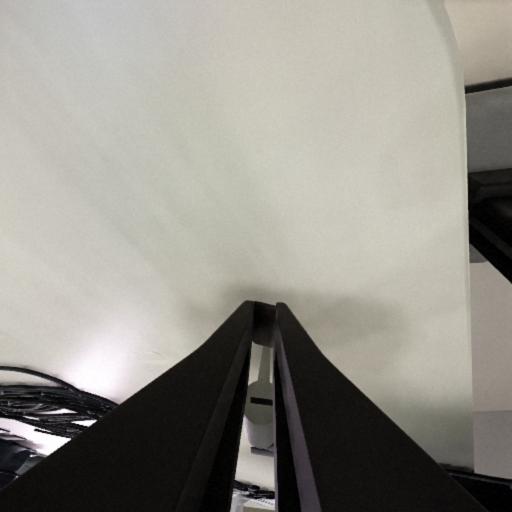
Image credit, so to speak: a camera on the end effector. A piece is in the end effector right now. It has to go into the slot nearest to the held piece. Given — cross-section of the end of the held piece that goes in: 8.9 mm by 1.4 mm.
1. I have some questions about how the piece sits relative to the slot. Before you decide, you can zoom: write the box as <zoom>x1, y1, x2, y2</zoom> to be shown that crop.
<zoom>210, 270, 360, 420</zoom>
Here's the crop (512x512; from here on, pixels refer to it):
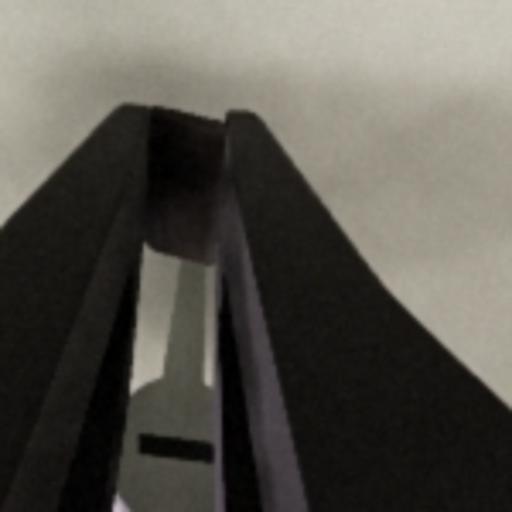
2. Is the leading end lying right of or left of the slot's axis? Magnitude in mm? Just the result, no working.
right, 0.3 mm
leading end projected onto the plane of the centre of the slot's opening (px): (179, 370)
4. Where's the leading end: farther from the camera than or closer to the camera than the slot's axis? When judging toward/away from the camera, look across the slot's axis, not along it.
farther
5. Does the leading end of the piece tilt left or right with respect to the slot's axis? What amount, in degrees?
left, 0.2 degrees
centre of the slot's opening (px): (176, 448)
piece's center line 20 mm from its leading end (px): (185, 118)
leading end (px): (182, 254)
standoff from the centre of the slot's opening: 28.3 mm
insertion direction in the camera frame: [0.01, 0.78, 0.62]
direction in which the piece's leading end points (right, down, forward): [0.00, 0.86, 0.52]
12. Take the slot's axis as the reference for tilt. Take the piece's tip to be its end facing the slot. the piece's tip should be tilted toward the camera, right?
no
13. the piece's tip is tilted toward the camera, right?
yes
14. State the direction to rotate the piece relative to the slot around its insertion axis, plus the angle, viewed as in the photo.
counterclockwise, 12.6°
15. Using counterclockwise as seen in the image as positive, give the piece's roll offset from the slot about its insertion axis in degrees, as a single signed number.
-12.6
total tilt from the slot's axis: 7.4 degrees
